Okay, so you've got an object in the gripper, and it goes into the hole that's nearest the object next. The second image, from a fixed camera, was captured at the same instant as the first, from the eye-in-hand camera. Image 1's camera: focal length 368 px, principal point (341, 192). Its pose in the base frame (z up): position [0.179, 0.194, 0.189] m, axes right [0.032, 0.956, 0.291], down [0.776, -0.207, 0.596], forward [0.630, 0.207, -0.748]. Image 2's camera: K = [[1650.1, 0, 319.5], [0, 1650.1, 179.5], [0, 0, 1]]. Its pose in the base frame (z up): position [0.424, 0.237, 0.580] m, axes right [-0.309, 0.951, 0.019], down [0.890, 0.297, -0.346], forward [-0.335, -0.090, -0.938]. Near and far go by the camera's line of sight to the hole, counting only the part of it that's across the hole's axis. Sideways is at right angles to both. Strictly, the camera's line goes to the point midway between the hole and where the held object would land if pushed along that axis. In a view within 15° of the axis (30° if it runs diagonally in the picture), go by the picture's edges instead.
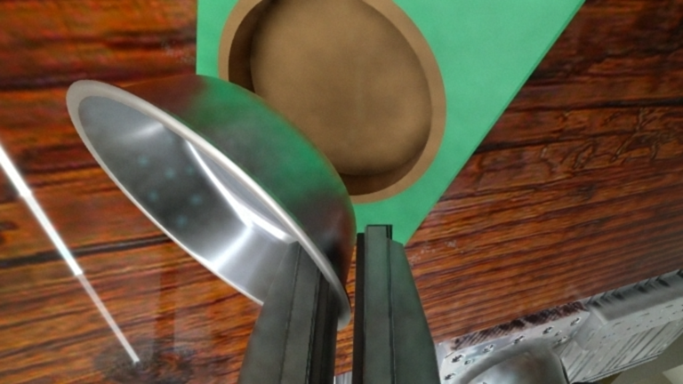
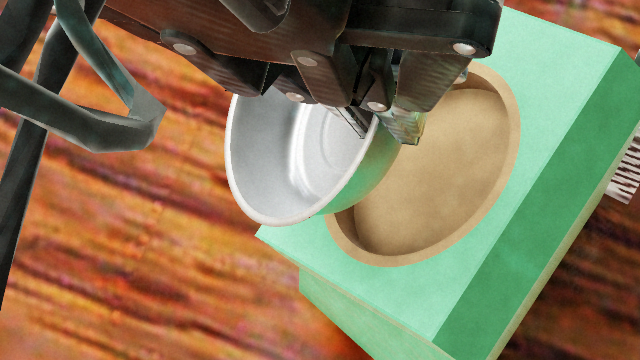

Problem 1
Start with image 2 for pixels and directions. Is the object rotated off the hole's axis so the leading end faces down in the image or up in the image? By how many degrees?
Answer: 15° up
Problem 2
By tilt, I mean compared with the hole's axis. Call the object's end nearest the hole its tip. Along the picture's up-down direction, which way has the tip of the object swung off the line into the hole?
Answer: Upward
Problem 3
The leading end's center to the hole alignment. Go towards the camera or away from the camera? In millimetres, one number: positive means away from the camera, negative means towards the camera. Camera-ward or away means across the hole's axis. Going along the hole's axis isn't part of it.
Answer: -1
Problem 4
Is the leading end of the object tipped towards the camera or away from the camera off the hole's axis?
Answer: Towards
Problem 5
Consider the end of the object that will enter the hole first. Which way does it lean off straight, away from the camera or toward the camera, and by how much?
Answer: Toward the camera, 4°
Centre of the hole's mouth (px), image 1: (322, 108)
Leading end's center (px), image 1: (266, 169)
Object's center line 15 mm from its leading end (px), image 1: (226, 210)
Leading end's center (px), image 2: (354, 124)
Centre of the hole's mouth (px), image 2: (417, 160)
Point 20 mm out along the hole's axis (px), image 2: (383, 130)
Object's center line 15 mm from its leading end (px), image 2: (317, 110)
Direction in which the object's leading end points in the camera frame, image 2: [0.76, 0.27, 0.59]
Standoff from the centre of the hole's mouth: 30 mm
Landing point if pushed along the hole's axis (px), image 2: (408, 169)
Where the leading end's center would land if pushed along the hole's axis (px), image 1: (315, 117)
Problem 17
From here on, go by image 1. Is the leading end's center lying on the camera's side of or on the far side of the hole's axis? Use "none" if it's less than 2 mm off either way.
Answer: Far side
